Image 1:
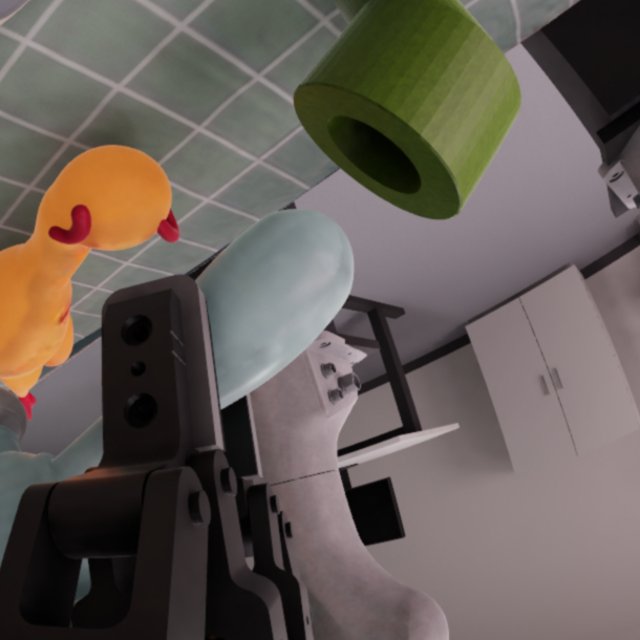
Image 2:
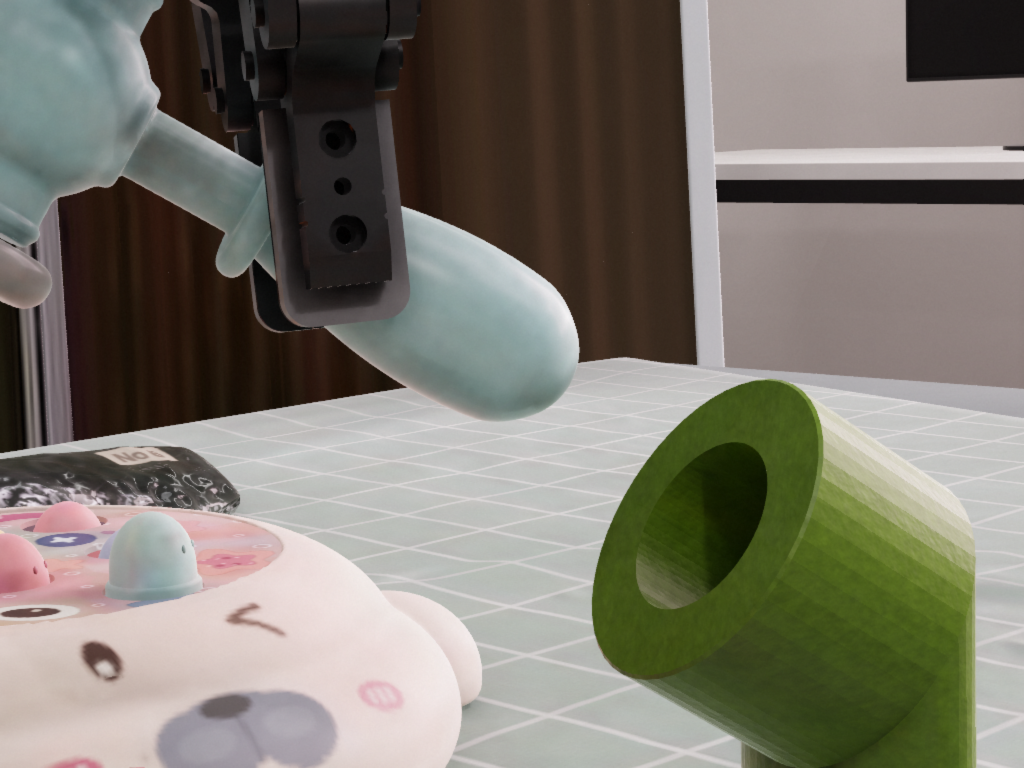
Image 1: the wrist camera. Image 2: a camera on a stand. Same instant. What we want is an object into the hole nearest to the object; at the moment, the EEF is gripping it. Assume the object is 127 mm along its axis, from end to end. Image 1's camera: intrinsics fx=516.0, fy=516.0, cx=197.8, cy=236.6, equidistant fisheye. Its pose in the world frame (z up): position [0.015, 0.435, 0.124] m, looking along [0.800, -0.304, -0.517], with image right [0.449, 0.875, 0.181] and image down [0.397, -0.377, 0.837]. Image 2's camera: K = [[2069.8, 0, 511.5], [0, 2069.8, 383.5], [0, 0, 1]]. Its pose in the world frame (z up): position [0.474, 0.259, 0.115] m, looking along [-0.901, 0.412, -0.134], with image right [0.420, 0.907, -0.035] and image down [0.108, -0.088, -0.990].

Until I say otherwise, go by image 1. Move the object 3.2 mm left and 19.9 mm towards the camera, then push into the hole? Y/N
No. That move goes the wrong way. Swing the object's rear end 7 degrees right and 11 degrees away from the camera, pivoting on its leading end. Shift the object 3.2 mm left and 19.9 mm away from the camera. Then guide it straight in.
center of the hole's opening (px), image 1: [373, 156]
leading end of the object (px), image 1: [335, 228]
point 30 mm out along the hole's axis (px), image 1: [316, 233]
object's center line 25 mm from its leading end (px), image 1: [267, 296]
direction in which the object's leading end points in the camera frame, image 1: [0.72, -0.66, 0.19]
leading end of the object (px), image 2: [568, 382]
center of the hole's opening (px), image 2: [700, 524]
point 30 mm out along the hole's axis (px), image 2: [576, 447]
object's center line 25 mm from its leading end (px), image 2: [452, 318]
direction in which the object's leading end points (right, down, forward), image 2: [0.86, 0.47, 0.21]
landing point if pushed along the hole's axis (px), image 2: [685, 456]
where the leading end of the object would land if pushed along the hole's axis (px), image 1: [398, 141]

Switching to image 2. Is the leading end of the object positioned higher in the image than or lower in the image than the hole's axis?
higher
